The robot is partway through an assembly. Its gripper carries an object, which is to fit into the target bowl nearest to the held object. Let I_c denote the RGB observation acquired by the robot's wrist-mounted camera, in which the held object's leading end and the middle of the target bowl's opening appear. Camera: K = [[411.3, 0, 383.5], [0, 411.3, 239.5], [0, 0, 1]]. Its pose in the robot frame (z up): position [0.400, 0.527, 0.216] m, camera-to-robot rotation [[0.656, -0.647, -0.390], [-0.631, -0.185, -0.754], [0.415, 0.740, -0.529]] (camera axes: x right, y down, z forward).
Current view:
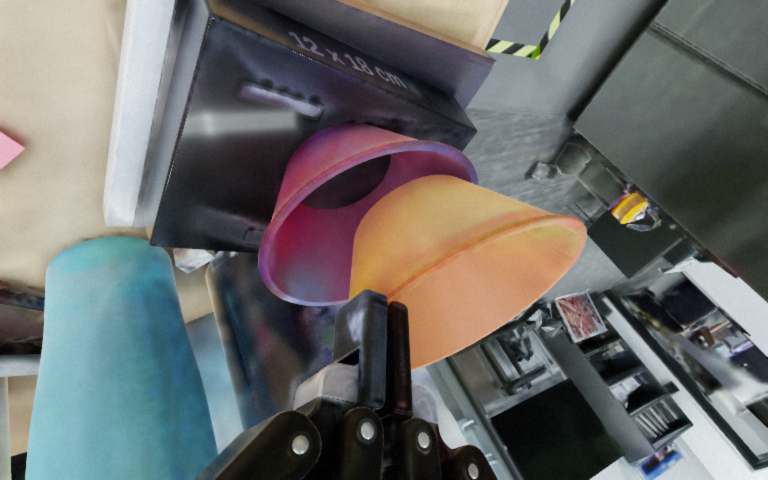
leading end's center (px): [410, 219]
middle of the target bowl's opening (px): [376, 238]
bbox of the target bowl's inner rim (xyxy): [268, 150, 470, 301]
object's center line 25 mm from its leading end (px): [433, 256]
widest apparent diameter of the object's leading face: 124 px
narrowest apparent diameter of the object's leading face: 64 px
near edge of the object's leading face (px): [394, 186]
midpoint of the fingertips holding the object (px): [372, 307]
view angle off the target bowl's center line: 57.4 degrees
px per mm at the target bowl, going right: 1.9
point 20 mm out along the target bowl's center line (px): [393, 268]
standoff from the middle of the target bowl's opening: 1 mm
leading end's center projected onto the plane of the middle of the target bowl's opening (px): [409, 217]

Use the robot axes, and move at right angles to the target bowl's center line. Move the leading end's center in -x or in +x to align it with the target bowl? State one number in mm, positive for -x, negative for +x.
18

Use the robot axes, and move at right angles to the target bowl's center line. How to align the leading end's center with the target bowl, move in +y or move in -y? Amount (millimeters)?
7 mm +y

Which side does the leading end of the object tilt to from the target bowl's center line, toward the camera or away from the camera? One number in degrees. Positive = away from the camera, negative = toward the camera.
-1.4

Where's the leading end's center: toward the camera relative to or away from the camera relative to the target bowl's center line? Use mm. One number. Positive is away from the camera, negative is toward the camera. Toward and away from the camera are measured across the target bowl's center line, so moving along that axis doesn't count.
-1

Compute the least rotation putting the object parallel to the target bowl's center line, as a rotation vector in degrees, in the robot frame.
[-1, 1, 0]

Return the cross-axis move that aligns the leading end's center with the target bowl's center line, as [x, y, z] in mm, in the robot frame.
[-18.3, 7.3, 0.0]

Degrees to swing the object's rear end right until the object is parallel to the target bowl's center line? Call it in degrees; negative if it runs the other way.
0.0

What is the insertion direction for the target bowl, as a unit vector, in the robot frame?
[0.00, 0.00, -1.00]
